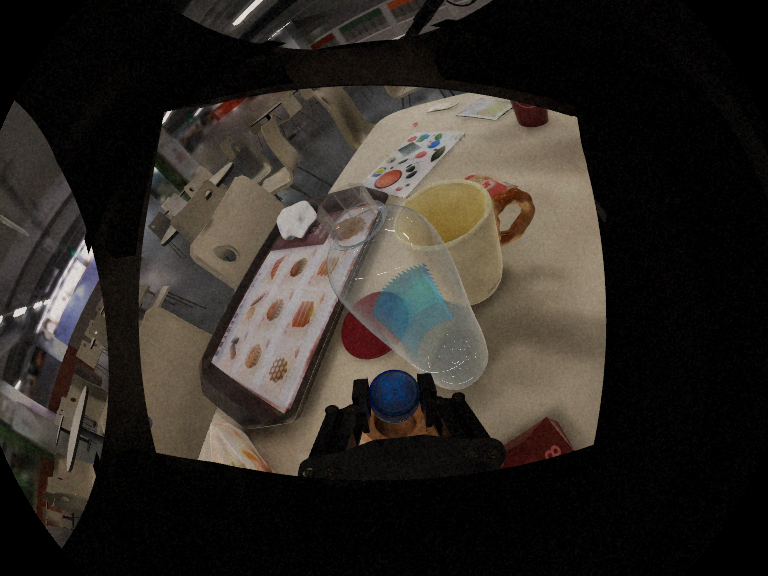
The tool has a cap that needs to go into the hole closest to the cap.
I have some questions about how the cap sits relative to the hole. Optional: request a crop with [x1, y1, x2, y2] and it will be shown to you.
[340, 360, 440, 460]
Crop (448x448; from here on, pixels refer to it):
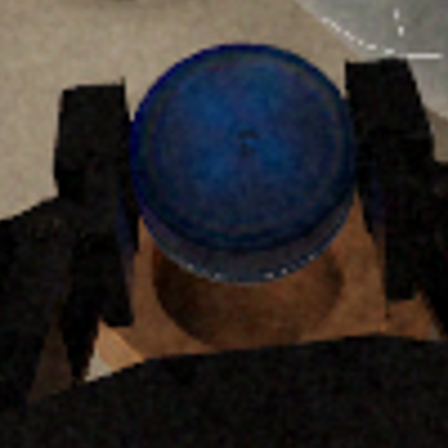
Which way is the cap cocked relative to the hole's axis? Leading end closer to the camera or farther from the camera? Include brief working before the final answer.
If it were straight, the cap would be seen about 27° from end-on
It's seen about 20° from end-on
Its rear end leans 27 - 20 = 7° closer to the camera, so its leading end points farther from the camera
Answer: farther
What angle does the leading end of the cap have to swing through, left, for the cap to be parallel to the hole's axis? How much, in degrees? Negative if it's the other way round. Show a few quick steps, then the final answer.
Leading end at x=244, y=182
10 mm back along its center line: x=243, y=158
If it were straight, that would be at x=243, y=150
The difference has a component of 0.4 px left
At about 7.3 px/mm, that's 0.4 / 7.3 = 0.1 mm
Its rear end leans asin(0.1 / 10) = 1° that way, so its leading end points right
Answer: +1
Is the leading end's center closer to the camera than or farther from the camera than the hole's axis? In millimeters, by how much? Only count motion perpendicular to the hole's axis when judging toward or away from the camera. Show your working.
Leading end at x=244, y=182, hole at x=248, y=264
Gap along the axis ≈ 34.8 mm
Pushed straight in, it lands at x=247, y=275
Its miss has a component of 11.3 px closer to the camera
Scale that way ≈ 5.33 px/mm
Offset = 11.3 / 5.33 = 2.1 mm
Answer: 2.1 mm closer
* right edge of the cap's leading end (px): x=353, y=177
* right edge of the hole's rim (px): x=345, y=259
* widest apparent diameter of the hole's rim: 195 px
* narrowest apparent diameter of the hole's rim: 171 px
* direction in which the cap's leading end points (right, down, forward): [0.05, 0.68, 0.74]
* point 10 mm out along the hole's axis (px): x=247, y=239
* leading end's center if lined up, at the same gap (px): x=245, y=170
